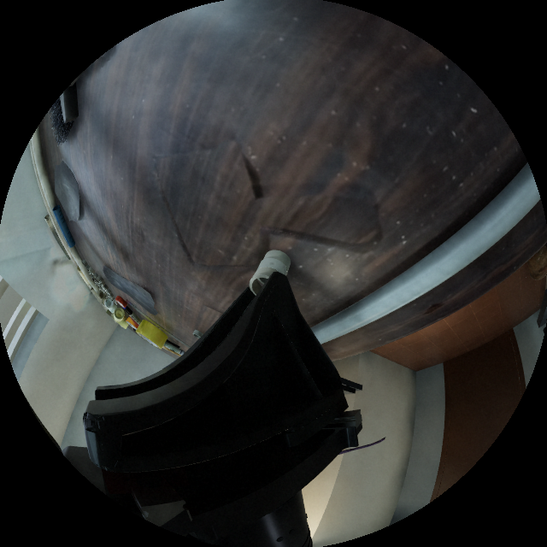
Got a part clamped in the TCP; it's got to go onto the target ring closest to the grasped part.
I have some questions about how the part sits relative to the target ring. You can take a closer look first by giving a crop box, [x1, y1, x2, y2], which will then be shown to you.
[210, 230, 310, 330]
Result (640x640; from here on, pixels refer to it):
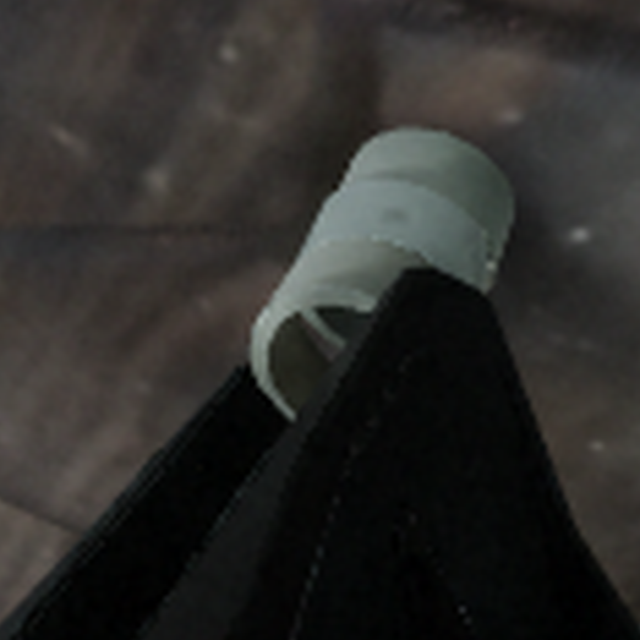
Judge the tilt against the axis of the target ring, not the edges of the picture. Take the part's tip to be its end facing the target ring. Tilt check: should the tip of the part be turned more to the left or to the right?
left
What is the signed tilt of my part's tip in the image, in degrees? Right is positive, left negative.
3.5°
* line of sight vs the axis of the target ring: 50.5 degrees
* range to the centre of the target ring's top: 13.8 cm
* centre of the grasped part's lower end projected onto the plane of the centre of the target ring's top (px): (385, 295)
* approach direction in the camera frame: [0.28, -0.70, 0.66]
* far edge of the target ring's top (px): (357, 358)
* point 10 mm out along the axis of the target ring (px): (351, 372)
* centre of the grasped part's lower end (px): (375, 319)
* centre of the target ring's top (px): (378, 305)
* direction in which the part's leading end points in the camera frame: [0.27, -0.52, 0.81]
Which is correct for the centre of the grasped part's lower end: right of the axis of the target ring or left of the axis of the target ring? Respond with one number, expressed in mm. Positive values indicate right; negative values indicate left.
0.2
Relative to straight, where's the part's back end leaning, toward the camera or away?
It's leaning toward the camera.
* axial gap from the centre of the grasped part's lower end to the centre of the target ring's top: 3.8 mm
